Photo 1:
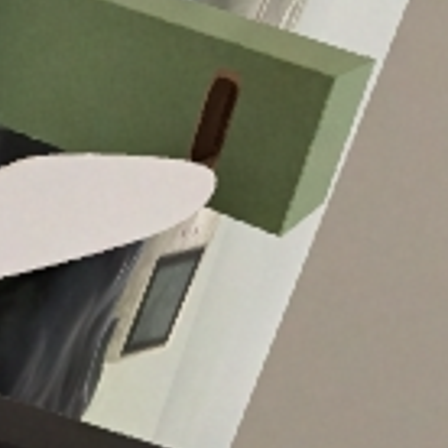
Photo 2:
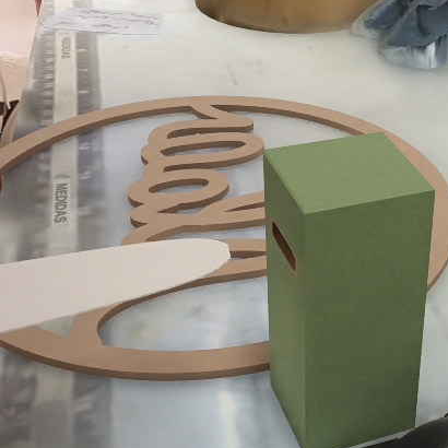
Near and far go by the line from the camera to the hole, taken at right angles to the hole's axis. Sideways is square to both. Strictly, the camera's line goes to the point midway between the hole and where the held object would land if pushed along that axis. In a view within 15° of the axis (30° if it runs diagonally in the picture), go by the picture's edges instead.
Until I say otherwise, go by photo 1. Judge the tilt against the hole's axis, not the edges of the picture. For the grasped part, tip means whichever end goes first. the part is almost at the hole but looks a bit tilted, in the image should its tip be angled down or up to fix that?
its tip should be angled up.
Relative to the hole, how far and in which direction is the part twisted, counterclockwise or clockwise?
It's twisted 13.1° clockwise.
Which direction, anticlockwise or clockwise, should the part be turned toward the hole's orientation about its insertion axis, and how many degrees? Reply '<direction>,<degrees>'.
anticlockwise,13.1
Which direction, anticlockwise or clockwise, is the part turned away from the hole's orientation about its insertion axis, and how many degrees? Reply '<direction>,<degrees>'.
clockwise,13.1
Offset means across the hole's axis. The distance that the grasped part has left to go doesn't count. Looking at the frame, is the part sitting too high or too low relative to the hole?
Too low
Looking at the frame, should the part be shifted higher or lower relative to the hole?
Higher
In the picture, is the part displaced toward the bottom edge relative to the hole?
Yes
